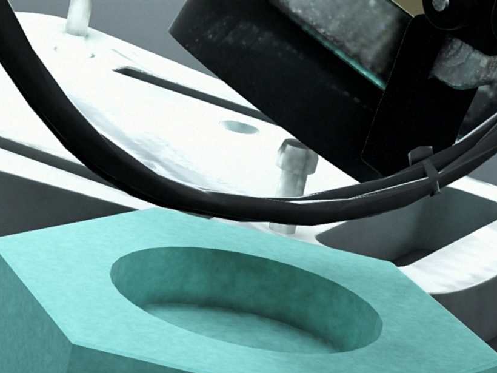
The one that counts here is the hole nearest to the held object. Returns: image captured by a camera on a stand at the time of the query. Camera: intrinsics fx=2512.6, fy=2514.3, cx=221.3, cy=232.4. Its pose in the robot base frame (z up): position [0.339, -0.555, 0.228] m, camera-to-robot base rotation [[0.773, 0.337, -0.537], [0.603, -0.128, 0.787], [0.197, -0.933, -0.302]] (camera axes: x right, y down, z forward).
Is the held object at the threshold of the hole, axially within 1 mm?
no
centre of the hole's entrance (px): [246, 297]

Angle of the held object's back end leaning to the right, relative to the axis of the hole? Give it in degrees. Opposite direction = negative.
25.0

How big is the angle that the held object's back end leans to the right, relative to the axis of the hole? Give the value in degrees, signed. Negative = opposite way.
25.0
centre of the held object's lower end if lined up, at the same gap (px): [286, 113]
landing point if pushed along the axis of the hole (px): [233, 295]

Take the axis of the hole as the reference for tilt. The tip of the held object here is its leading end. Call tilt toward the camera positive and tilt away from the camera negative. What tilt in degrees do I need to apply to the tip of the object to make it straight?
-11.1°

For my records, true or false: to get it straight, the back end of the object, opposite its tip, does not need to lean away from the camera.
True
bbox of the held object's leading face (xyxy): [166, 31, 377, 191]
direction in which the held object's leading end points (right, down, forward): [-0.60, 0.79, 0.11]
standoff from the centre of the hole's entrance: 46.4 mm
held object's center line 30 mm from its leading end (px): [350, 7]
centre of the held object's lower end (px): [272, 111]
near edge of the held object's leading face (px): [279, 126]

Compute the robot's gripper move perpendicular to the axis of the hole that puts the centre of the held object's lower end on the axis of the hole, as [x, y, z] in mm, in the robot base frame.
[2.6, 2.0, 0.0]

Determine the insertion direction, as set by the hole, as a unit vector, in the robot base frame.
[0.00, 0.00, -1.00]
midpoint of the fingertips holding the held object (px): [261, 101]
